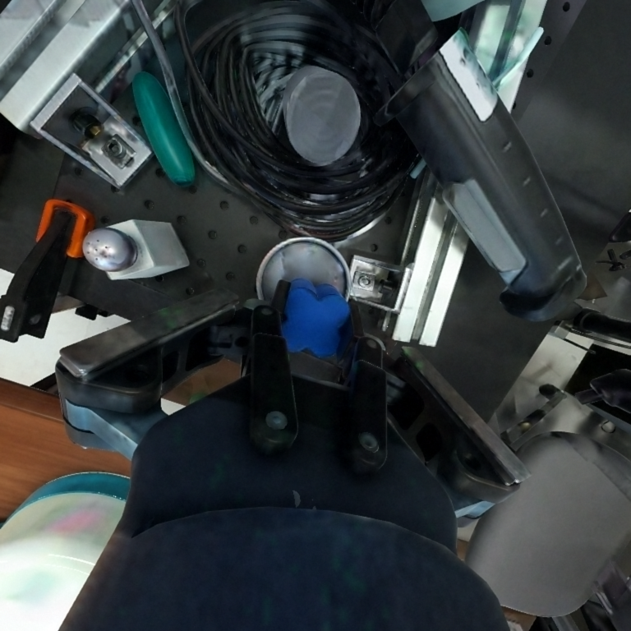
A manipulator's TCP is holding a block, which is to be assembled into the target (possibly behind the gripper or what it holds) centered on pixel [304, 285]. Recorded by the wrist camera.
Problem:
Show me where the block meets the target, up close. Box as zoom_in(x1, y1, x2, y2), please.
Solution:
zoom_in(220, 180, 430, 390)
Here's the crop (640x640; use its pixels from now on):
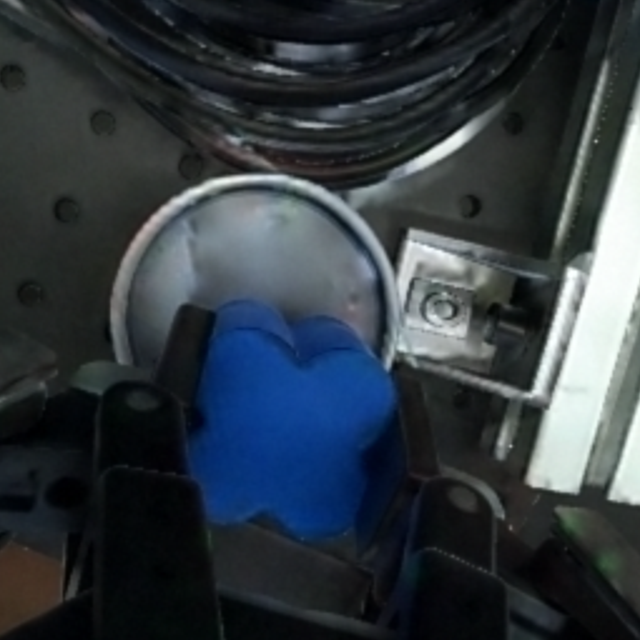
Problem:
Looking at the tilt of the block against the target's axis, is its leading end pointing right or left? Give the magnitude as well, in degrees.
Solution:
right, 3°
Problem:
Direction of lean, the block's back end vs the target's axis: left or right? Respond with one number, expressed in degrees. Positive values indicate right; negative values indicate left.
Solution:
-3
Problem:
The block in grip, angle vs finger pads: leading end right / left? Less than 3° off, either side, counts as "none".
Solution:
none
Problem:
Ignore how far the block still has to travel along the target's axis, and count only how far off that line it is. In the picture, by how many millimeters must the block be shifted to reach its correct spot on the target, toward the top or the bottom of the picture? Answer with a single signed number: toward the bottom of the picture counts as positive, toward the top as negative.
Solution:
-14.6 mm
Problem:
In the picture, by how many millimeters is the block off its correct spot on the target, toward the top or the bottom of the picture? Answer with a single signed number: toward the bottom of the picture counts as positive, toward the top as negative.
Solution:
+14.6 mm
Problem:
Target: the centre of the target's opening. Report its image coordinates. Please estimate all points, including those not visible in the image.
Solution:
(258, 321)
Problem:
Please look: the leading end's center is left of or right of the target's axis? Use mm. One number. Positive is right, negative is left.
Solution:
+3.2
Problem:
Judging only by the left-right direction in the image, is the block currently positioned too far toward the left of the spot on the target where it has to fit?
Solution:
No
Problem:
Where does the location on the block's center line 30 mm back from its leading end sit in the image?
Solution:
(280, 423)
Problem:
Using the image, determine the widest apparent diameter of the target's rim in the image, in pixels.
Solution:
259 px
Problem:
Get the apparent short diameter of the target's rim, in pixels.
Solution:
255 px
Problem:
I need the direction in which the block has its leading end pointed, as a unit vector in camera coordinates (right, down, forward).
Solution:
[-0.06, -0.26, 0.96]
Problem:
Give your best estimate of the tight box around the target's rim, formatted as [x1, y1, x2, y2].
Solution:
[127, 188, 385, 445]
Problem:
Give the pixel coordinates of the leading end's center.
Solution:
(273, 387)
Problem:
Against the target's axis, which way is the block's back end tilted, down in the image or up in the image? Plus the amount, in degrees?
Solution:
down, 1°
